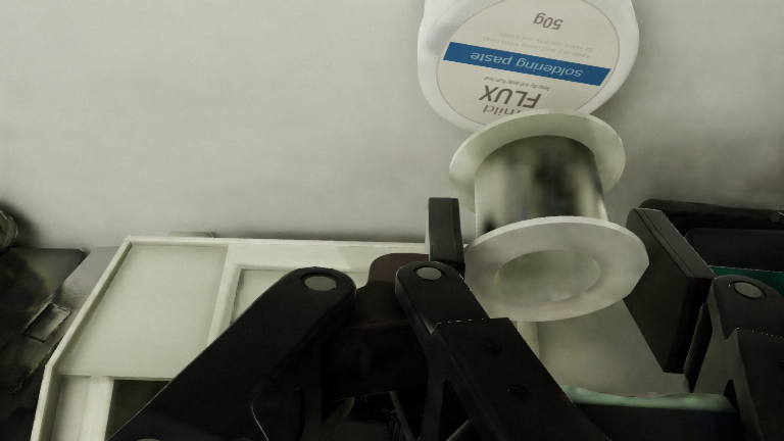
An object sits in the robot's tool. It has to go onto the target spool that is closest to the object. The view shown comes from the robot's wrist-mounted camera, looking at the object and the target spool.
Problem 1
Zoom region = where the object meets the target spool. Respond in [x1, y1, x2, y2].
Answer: [280, 0, 710, 430]
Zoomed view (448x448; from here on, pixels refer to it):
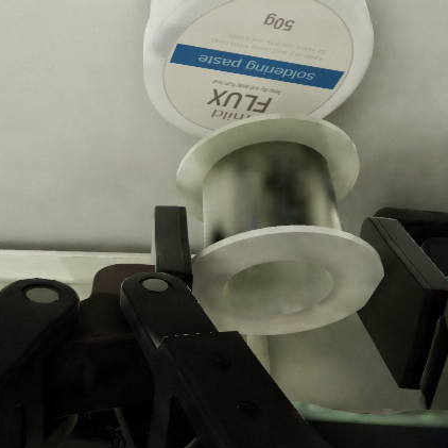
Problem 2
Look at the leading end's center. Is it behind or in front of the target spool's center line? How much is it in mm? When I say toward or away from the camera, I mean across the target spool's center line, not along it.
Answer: 7.8 mm behind
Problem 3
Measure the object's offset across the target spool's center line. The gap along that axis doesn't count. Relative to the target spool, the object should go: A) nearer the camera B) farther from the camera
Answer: A
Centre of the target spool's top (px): (255, 70)
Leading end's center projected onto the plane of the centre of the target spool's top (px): (255, 92)
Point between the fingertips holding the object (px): (265, 247)
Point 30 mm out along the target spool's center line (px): (265, 154)
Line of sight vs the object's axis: 50 deg
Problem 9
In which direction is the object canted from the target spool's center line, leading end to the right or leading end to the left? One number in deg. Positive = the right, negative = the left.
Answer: 0
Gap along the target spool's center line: 30.2 mm
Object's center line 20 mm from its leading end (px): (271, 243)
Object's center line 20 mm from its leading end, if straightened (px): (272, 242)
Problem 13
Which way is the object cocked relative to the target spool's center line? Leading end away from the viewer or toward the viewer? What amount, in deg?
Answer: 1 deg toward
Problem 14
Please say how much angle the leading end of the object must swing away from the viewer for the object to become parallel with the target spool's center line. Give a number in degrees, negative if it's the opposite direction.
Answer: 1
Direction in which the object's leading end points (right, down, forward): [0.04, -0.81, 0.59]
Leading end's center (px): (264, 176)
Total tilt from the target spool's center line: 1 deg
